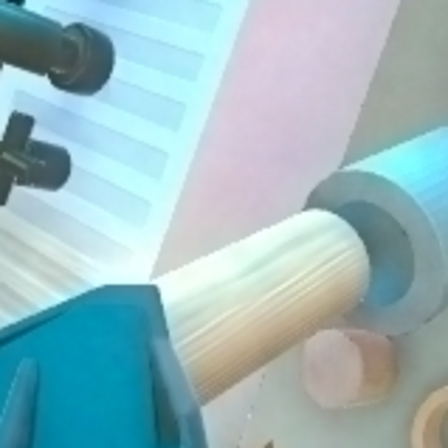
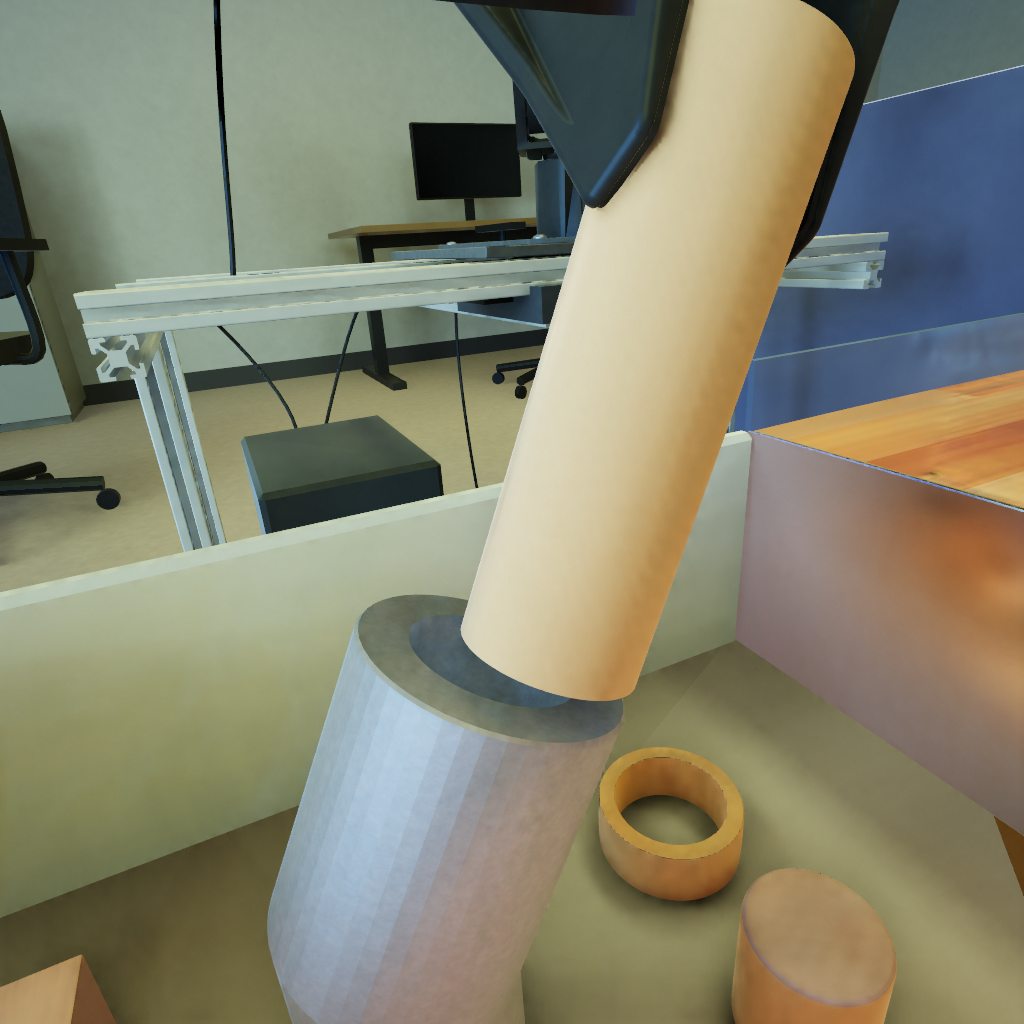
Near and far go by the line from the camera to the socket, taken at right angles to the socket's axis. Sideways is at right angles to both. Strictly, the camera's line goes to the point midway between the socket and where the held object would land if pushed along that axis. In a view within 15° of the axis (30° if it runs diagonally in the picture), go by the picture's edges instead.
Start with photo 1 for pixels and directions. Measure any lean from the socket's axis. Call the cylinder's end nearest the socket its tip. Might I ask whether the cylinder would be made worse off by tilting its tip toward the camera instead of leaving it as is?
No
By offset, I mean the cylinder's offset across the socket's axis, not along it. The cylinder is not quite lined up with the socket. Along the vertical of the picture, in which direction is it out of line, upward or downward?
Upward
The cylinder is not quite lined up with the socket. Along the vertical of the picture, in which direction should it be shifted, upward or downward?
Downward
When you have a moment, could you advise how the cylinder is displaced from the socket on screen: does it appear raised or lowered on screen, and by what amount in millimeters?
Raised, 3.9 mm
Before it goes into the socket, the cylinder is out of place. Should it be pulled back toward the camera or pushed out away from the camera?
Pulled back
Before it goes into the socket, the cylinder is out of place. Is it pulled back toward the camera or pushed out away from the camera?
Pushed out
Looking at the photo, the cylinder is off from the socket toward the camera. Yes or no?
No
